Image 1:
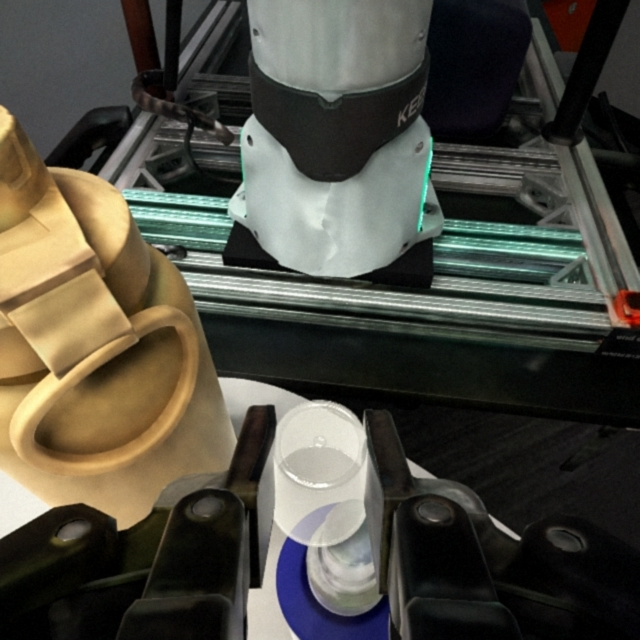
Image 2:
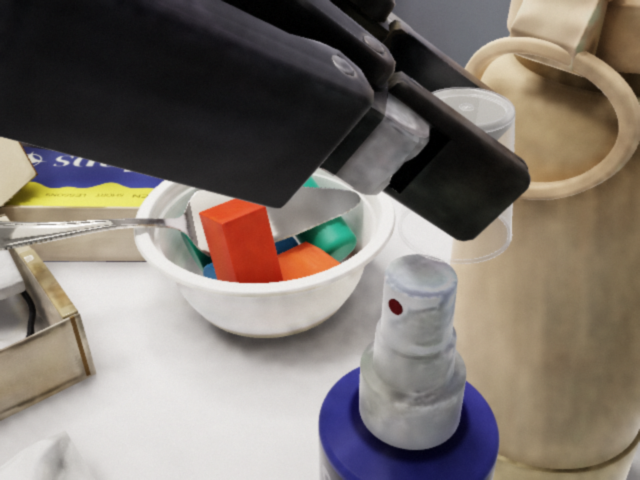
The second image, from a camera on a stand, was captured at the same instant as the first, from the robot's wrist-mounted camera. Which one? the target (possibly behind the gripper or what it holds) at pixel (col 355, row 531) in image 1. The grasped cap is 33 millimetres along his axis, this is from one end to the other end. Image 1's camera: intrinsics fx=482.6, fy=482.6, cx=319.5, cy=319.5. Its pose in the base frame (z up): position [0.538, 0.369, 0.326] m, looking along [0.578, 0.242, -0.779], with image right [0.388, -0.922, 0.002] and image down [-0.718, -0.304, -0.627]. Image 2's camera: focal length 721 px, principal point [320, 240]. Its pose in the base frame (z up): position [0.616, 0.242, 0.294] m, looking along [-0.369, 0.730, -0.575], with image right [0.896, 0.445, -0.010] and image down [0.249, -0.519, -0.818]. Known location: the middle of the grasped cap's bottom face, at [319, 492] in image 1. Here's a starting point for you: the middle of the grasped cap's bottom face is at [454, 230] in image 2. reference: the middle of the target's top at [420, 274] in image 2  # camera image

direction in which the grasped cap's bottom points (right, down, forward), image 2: [0.02, 0.82, 0.58]
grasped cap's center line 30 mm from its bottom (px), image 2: [465, 118]
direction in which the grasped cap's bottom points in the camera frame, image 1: [-0.01, 0.62, 0.79]
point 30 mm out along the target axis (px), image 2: [430, 164]
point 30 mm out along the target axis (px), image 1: [363, 492]
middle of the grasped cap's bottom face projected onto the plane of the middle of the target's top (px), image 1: [319, 500]
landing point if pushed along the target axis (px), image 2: [451, 251]
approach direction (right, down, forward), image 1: [0.00, 0.63, 0.78]
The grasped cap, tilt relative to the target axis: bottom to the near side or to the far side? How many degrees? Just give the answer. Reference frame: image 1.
far side, 1°
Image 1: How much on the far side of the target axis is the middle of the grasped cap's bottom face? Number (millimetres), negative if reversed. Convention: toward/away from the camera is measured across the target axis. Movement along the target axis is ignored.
7
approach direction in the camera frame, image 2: [0.01, 0.82, 0.58]
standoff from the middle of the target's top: 6 mm
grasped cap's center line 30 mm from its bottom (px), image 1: [319, 447]
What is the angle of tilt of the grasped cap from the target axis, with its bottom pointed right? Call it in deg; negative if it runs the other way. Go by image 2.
1
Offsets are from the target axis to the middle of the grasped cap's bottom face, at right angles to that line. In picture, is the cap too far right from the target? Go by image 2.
Yes
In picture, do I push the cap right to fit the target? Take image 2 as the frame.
No
